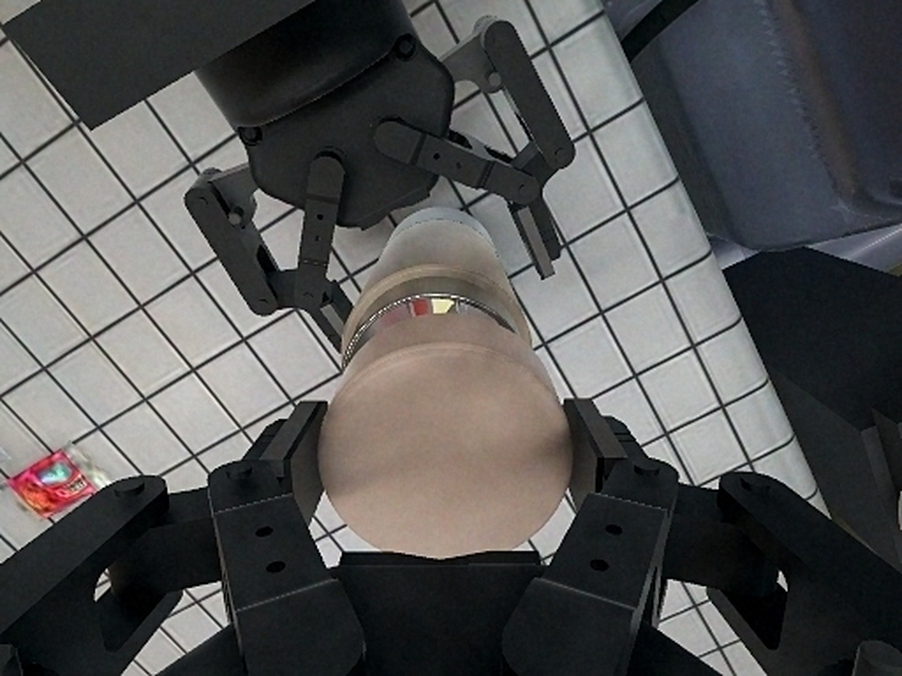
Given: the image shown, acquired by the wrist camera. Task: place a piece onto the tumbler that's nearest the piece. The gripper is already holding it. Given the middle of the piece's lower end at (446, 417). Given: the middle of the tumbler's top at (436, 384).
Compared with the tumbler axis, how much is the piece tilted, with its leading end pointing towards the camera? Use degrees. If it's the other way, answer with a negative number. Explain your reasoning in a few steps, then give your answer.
If it were straight, the piece would be seen about 28° from end-on
It's seen about 28° from end-on
Its rear end leans 28 - 28 = 0°
So: 0
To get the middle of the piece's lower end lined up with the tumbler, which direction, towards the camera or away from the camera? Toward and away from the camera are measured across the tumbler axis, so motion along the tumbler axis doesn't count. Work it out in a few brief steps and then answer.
Leading end at (446, 417), tumbler at (436, 384)
Gap along the axis ≈ 7.8 mm
Pushed straight on, it lands at (446, 405)
Its miss has a component of 20.5 px away from the camera
Scale that way ≈ 3.03 px/mm
Offset = 20.5 / 3.03 = 6.8 mm
So: Towards
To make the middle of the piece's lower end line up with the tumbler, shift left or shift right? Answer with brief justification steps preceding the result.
Leading end at (446, 417), tumbler at (436, 384)
Gap along the axis ≈ 7.8 mm
Pushed straight on, it lands at (446, 405)
Its miss has a component of 10.5 px right
Scale that way ≈ 3.35 px/mm
Offset = 10.5 / 3.35 = 3.1 mm
So: Left
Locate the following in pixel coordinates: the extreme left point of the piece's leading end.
(335, 415)
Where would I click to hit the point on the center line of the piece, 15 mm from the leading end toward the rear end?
(445, 444)
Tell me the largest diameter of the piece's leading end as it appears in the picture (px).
221
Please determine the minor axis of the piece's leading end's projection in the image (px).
197
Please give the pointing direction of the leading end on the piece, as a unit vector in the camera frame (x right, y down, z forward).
[0.00, -0.34, 0.94]
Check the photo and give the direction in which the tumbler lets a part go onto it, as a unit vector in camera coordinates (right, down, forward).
[-0.01, -0.34, 0.94]
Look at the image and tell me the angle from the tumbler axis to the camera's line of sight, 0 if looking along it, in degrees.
25
